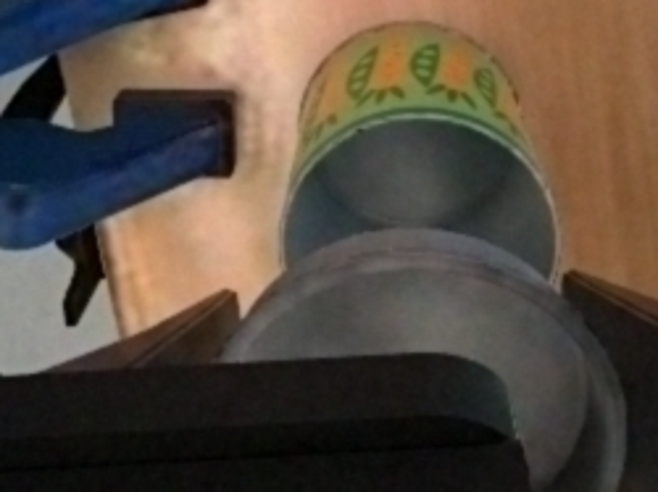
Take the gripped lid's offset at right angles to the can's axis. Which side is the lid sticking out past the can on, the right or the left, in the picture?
left
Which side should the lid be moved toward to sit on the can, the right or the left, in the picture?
right
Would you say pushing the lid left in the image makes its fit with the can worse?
Yes
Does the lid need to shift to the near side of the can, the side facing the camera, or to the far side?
far
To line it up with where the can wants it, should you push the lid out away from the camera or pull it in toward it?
Push out
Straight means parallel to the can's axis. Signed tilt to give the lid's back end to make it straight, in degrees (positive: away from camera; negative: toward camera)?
-3°
